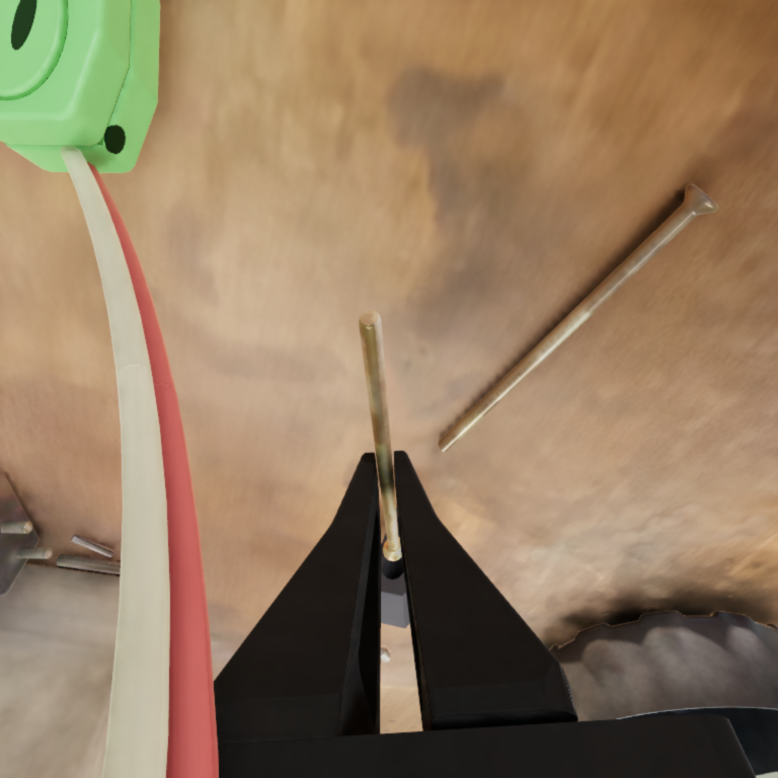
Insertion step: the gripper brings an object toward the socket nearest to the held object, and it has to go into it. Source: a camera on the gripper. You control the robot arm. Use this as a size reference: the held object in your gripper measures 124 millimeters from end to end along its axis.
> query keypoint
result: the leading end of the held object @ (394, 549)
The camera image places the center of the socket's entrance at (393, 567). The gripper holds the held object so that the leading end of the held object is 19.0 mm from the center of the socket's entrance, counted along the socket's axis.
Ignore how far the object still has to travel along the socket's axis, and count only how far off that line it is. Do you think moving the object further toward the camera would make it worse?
Yes
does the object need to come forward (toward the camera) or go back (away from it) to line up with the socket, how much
back, 3.6 mm
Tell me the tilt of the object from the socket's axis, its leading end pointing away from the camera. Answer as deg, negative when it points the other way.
13.1
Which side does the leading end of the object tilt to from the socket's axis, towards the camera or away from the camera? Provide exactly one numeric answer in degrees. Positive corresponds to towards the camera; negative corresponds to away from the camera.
-13.1
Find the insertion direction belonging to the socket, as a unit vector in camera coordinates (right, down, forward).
[0.06, 0.75, 0.66]
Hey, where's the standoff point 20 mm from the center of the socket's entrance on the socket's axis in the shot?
(390, 540)
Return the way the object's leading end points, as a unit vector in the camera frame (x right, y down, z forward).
[0.04, 0.58, 0.81]
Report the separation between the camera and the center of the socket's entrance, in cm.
21.6 cm
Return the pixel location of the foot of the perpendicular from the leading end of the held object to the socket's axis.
(390, 541)
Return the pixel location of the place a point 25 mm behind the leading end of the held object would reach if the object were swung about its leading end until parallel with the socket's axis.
(390, 509)
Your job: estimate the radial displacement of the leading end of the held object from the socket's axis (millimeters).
3.7
